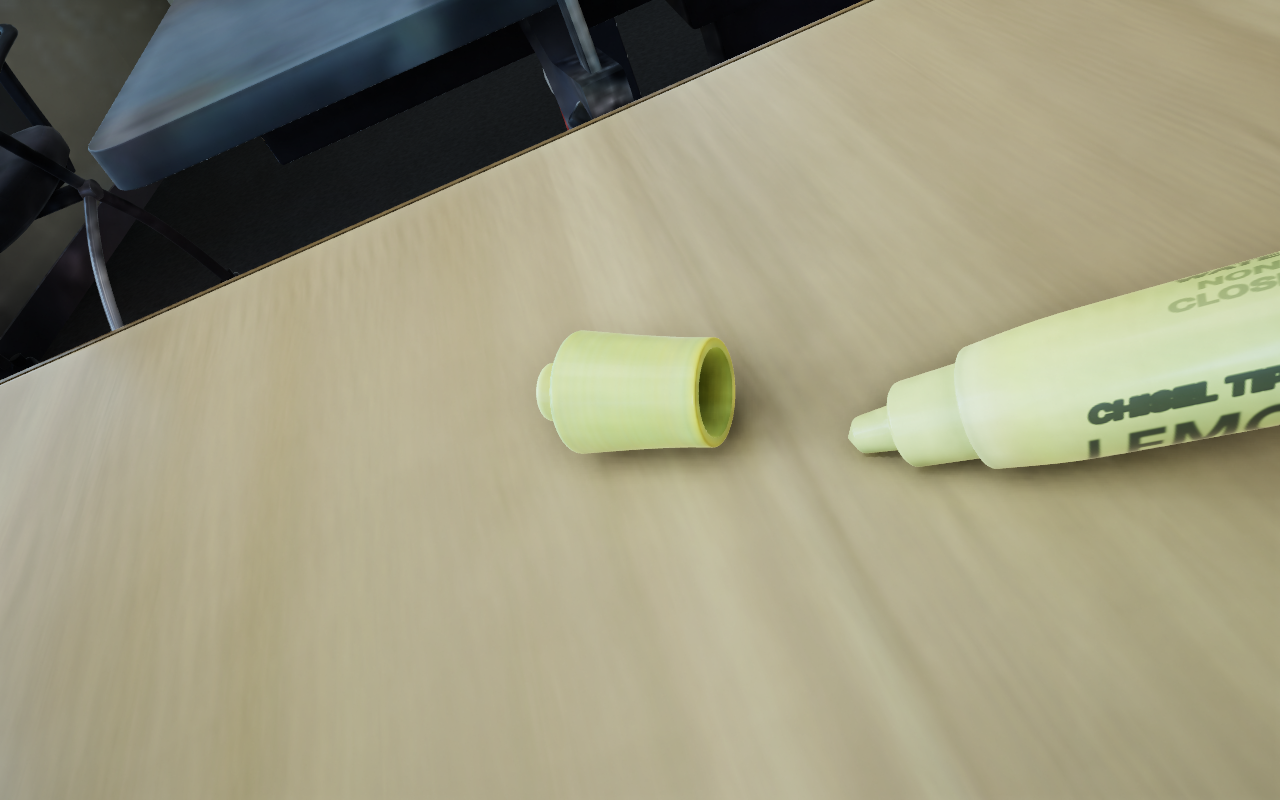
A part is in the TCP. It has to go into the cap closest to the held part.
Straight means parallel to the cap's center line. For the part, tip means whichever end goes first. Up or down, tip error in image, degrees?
Down 13°
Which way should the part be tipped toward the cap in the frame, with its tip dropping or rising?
rising
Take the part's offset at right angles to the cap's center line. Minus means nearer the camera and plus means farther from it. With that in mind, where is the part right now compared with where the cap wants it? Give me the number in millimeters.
+6.0 mm
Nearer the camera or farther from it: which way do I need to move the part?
Nearer the camera.
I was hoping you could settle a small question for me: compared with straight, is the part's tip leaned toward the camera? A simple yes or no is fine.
No
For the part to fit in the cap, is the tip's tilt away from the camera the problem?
Yes
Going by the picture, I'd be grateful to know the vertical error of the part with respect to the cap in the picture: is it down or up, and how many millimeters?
Down, 6.2 mm
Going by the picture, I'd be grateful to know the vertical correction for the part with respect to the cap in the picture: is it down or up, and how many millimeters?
Up, 6.2 mm
